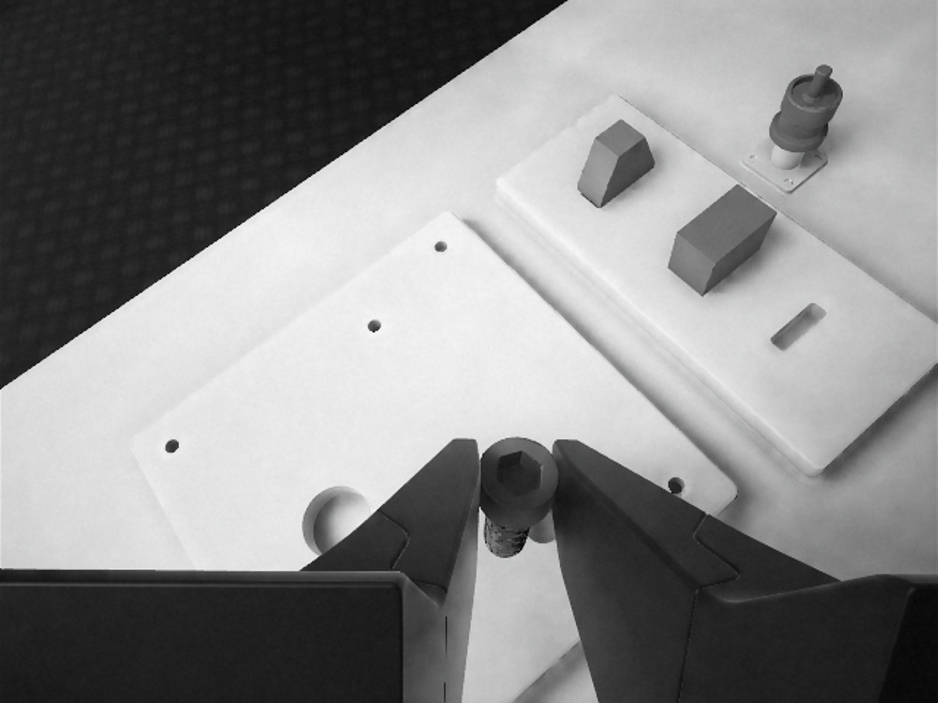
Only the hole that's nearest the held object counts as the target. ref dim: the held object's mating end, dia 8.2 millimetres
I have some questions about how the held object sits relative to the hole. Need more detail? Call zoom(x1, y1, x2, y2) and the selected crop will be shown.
zoom(410, 440, 620, 650)
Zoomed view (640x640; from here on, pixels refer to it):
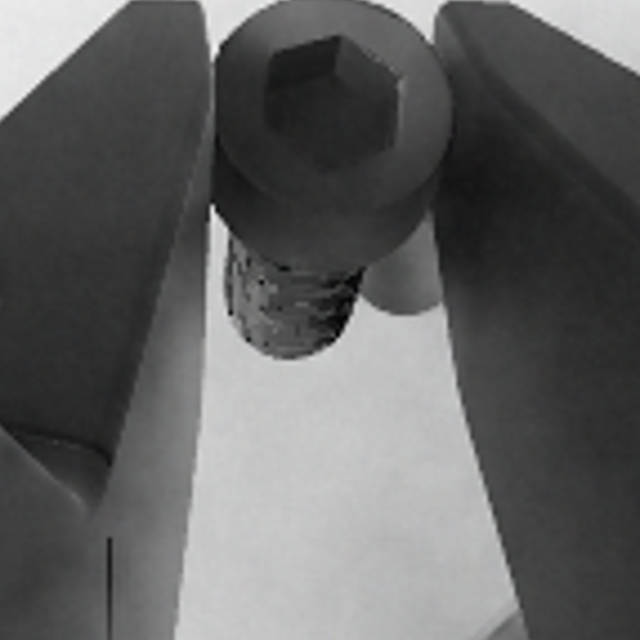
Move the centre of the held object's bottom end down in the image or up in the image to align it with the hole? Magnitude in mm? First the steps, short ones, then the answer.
Bottom at (287, 294), hole at (405, 254)
Gap along the axis ≈ 24.8 mm
Pushed straight in, it lands at (315, 348)
Its miss has a component of 92.6 px down in the image
Scale that way ≈ 13.68 px/mm
Offset = 92.6 / 13.68 = 6.8 mm
Answer: Up, 6.8 mm
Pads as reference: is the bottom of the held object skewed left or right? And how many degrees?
0°
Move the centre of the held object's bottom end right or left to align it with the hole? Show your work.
Bottom at (287, 294), hole at (405, 254)
Gap along the axis ≈ 24.8 mm
Pushed straight in, it lands at (315, 348)
Its miss has a component of 93.5 px left
Scale that way ≈ 13.41 px/mm
Offset = 93.5 / 13.41 = 7.0 mm
Answer: Right
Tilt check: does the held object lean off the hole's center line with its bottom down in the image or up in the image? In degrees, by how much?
Down, 11°
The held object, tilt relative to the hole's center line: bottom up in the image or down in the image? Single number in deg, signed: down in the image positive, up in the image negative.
11
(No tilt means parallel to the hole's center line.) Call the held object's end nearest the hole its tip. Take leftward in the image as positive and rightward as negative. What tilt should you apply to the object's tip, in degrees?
-10°
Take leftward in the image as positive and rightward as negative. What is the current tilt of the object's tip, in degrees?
10°
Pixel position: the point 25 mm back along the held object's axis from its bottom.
(326, 123)
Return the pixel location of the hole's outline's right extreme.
(465, 252)
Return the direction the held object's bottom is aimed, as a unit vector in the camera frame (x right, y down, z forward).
[-0.04, 0.60, 0.80]
